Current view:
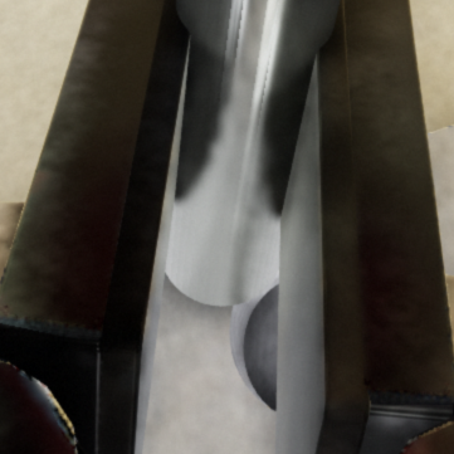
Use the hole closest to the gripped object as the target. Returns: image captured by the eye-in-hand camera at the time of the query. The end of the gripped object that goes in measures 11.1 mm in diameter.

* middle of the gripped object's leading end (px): (220, 249)
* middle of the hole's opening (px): (309, 330)
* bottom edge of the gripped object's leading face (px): (220, 309)
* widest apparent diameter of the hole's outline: 173 px
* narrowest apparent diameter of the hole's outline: 160 px
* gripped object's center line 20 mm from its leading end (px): (239, 122)
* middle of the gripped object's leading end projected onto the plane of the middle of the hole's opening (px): (223, 254)
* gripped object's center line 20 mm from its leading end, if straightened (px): (196, 205)
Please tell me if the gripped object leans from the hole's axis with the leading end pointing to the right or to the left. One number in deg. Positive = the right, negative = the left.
-8
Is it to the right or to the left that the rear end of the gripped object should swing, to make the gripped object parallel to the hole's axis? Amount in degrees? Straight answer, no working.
8° left
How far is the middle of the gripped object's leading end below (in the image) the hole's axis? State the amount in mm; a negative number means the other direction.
-6.6
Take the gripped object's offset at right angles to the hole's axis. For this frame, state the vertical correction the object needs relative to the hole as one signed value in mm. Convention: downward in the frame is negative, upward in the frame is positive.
-6.6 mm
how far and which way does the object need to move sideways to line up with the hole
7.8 mm right
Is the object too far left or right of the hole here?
left
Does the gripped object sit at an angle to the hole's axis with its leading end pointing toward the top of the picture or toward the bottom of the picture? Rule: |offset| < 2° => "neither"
down
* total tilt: 21°
